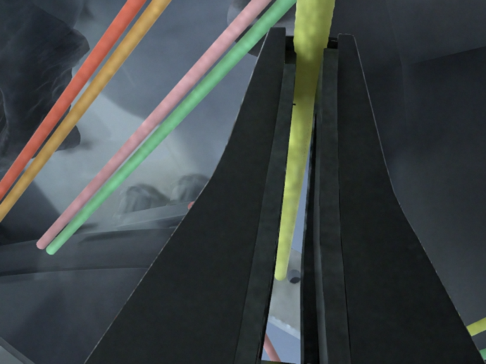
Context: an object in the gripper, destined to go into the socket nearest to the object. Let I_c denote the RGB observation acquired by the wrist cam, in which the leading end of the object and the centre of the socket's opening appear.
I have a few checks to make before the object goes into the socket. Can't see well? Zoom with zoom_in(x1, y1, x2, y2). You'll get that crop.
zoom_in(230, 210, 330, 310)
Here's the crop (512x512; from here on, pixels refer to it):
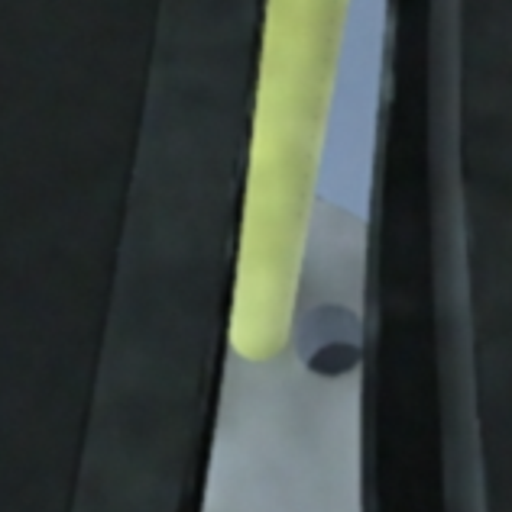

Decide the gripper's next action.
Tilt the object's back end 6.1° to the left and 2.6° toward the top of the picture, pivoting on its leading end. Shift the object 6.9 mm to the right and 0.7 mm toward the bottom of the picture. Then push it straight in.

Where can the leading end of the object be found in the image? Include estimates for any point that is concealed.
[258, 330]

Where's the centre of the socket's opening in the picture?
[330, 339]

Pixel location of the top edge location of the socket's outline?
[329, 303]

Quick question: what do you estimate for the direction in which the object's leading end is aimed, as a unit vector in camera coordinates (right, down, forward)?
[0.03, 0.34, 0.94]

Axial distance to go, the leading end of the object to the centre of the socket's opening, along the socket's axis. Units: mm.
Hard to tell when looking along the axis: about 0 to 9 mm. A look from the side would settle it.

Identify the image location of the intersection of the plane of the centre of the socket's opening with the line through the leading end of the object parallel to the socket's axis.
[259, 335]
